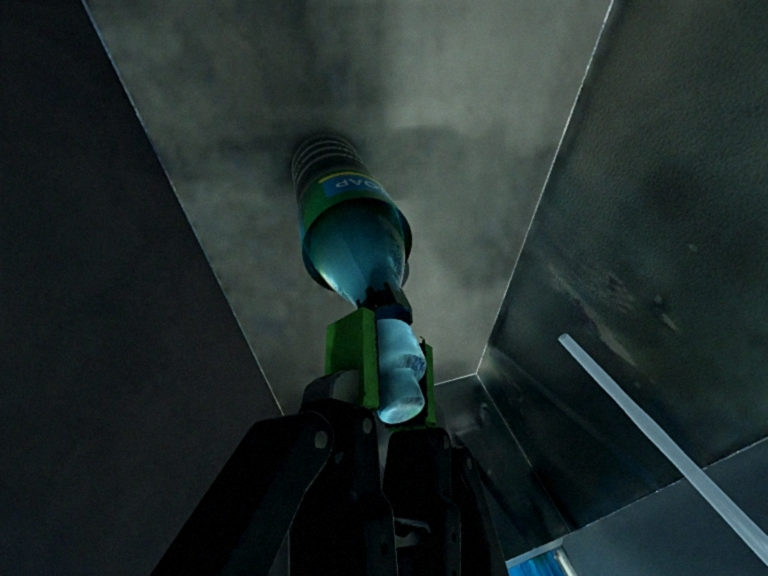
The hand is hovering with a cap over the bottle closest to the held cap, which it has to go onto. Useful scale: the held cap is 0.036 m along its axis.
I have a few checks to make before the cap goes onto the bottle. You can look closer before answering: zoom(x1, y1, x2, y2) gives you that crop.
zoom(280, 290, 440, 450)
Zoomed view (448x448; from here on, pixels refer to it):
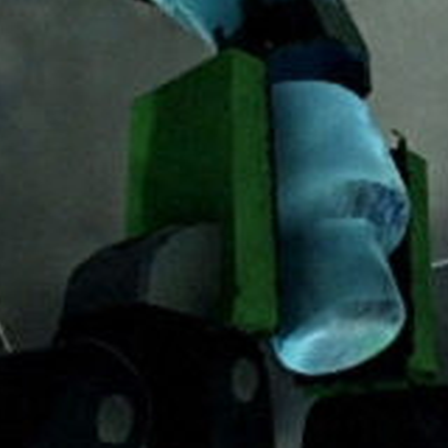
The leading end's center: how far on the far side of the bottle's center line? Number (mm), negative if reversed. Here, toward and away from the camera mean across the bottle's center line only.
-7
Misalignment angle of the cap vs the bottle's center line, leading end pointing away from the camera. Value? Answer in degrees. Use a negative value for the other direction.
0
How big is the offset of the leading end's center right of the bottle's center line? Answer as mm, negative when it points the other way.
-8
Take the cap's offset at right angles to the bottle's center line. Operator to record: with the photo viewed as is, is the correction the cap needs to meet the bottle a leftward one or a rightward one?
Rightward
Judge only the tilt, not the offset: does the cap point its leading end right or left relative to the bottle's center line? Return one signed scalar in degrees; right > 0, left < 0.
-1
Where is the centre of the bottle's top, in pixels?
[304, 91]
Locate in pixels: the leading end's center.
[276, 148]
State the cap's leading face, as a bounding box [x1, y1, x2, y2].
[176, 76, 369, 212]
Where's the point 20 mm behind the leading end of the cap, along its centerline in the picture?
[311, 246]
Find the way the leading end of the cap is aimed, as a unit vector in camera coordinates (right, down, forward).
[-0.29, -0.62, 0.73]
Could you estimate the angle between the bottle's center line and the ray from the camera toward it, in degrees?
50
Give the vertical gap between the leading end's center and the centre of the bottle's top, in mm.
15
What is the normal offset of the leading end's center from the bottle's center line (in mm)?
11
